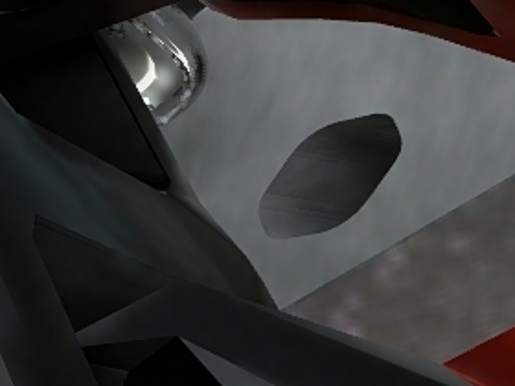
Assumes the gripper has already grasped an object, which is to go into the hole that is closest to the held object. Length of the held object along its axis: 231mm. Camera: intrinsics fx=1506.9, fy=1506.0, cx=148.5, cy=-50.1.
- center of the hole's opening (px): [327, 177]
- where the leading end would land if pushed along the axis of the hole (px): [264, 134]
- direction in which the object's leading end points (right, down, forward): [0.51, 0.47, 0.72]
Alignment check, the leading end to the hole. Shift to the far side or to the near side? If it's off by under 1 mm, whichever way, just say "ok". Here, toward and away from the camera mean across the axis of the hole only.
near side
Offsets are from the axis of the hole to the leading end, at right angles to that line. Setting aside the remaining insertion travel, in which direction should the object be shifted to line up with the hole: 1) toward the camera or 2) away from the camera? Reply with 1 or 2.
1
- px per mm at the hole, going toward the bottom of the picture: 8.4
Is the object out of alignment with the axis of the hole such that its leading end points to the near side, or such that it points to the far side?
far side
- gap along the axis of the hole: 18.0 mm
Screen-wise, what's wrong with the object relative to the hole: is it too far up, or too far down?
It's too far up on the screen.
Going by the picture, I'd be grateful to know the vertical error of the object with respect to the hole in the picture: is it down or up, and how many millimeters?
Up, 3.7 mm
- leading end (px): [163, 112]
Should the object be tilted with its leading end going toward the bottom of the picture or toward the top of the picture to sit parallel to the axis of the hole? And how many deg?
16 degrees up
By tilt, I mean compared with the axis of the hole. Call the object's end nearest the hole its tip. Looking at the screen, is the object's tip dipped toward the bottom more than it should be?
Yes
